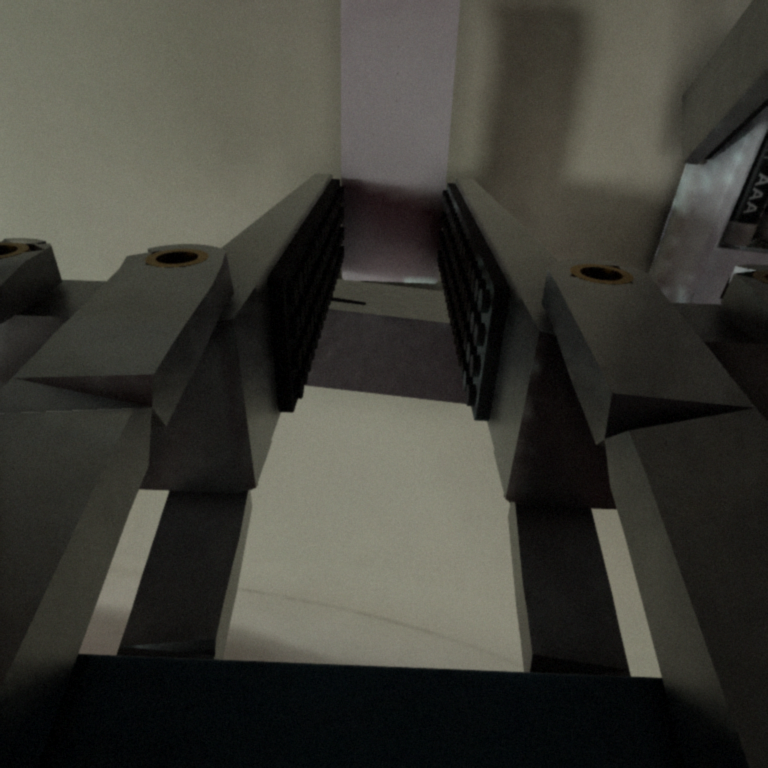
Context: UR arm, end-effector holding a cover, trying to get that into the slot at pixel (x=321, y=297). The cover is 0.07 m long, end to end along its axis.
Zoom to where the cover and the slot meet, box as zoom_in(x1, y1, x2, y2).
zoom_in(160, 0, 600, 440)
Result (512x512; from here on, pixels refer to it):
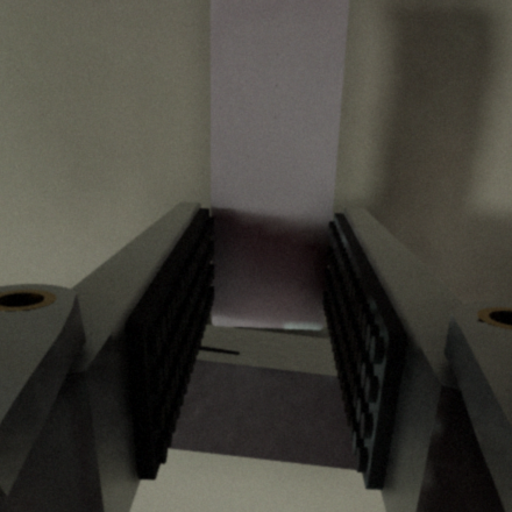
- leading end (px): (267, 327)
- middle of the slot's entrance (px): (187, 346)
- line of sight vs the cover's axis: 77°
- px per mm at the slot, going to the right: 4.0
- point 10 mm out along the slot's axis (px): (190, 306)
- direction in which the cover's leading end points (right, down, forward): [-0.03, 0.91, 0.41]
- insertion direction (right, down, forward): [-0.11, 0.90, 0.42]
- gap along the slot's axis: 9.7 mm
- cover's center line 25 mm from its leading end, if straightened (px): (281, 210)
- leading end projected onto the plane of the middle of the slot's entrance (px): (262, 368)
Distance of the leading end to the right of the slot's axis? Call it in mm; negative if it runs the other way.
18.5
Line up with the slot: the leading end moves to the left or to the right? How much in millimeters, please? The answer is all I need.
18.5 mm left
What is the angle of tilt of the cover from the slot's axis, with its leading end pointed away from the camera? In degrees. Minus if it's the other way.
-1
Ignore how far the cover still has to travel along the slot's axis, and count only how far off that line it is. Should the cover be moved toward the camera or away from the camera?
away from the camera
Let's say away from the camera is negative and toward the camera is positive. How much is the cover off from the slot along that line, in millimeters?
+11.8 mm
